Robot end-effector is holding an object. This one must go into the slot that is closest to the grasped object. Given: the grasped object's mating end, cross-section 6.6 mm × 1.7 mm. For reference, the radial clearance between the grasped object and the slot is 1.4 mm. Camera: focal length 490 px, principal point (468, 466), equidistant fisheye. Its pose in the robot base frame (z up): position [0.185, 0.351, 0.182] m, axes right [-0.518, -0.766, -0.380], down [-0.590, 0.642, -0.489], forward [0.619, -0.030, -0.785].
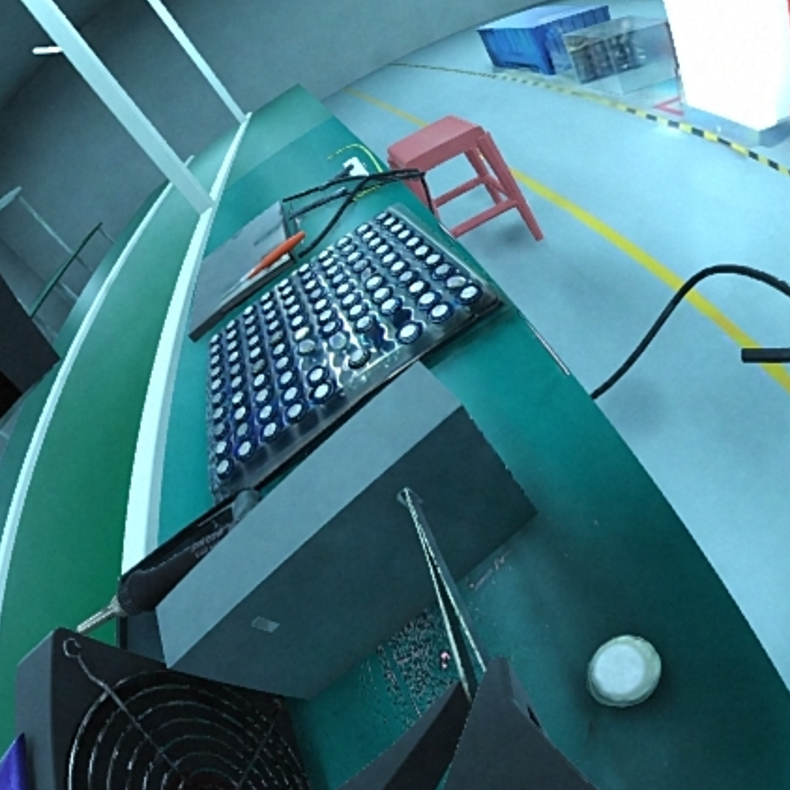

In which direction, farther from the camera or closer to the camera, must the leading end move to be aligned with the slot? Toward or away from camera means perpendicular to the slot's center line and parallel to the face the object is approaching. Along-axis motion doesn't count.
Farther
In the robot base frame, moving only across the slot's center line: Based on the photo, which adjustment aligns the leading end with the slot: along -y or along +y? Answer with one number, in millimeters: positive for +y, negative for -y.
2
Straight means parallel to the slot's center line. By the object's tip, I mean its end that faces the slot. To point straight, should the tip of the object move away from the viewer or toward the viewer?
away
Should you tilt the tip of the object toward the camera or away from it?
away
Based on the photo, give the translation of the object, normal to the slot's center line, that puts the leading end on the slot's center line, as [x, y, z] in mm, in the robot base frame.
[0.0, 2.3, -8.2]
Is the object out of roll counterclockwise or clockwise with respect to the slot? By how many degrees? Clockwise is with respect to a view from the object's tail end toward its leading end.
Hard to tell from this view: somewhere between 17° clockwise and 16° counterclockwise. I'd look again from closer, or from another side.
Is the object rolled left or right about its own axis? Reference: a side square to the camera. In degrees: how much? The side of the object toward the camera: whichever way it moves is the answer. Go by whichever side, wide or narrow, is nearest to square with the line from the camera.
Can't tell exactly from this view: probably between 33° left and 0°. A closer look or another angle would help.
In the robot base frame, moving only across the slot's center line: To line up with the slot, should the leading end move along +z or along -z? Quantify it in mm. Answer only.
8 mm -z
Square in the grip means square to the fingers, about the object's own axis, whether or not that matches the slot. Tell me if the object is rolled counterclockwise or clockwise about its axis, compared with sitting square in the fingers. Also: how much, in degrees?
Hard to tell from this view: somewhere between 2° clockwise and 31° counterclockwise. I'd look again from closer, or from another side.
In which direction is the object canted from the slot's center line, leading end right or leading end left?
Right
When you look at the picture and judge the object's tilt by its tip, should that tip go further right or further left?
The tip should go further left.
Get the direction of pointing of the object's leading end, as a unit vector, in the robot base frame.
[0.95, -0.25, 0.16]
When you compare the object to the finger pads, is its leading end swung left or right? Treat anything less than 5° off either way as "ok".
ok
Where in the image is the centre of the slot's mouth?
(409, 499)
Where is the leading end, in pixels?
(409, 492)
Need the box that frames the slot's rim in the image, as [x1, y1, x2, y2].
[398, 488, 420, 508]
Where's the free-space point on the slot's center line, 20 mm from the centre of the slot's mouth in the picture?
(439, 542)
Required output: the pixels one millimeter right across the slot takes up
3.2
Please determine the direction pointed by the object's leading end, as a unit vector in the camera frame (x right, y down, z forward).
[-0.36, -0.80, 0.47]
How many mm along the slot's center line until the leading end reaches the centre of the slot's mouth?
5 mm
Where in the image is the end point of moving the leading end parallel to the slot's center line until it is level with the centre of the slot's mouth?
(401, 482)
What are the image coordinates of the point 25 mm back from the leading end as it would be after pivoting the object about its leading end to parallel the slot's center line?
(451, 551)
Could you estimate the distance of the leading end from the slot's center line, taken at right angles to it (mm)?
8
